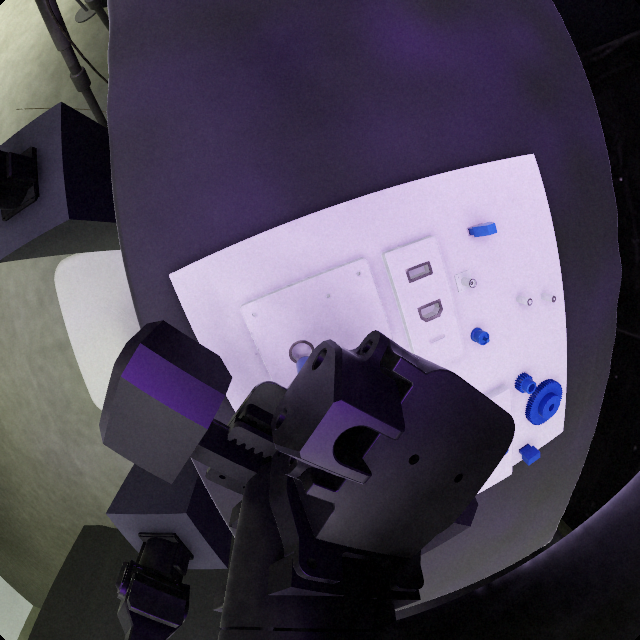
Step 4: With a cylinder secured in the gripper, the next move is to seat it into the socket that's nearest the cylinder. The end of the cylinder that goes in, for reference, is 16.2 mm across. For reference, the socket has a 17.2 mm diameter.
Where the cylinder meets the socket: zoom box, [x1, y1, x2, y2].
[260, 300, 360, 400]
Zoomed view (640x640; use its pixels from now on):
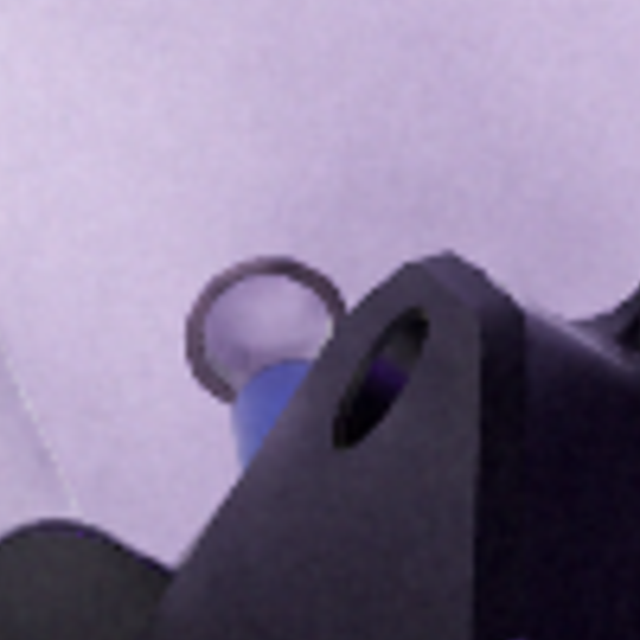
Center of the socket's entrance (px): x=268, y=338
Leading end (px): x=295, y=419
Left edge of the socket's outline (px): x=202, y=348
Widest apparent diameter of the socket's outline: 132 px
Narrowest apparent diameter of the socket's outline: 122 px
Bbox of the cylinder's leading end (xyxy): [229, 356, 360, 481]
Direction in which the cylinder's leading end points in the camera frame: [-0.15, -0.19, 0.97]
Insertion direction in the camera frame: [-0.11, -0.24, 0.97]
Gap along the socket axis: 19.7 mm
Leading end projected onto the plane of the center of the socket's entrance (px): x=285, y=363
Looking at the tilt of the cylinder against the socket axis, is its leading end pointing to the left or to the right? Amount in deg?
Can't tell exactly from this view: somewhere between 17° left and 18° right. A closer look or another angle would help.
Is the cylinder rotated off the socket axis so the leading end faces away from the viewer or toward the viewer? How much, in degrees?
Unclear from this view: somewhere between 23° toward and 13° away. I'd look again from closer, or from another side.
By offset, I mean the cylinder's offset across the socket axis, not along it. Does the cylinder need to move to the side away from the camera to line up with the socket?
No
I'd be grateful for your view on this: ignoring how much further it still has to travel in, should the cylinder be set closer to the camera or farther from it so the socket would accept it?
closer
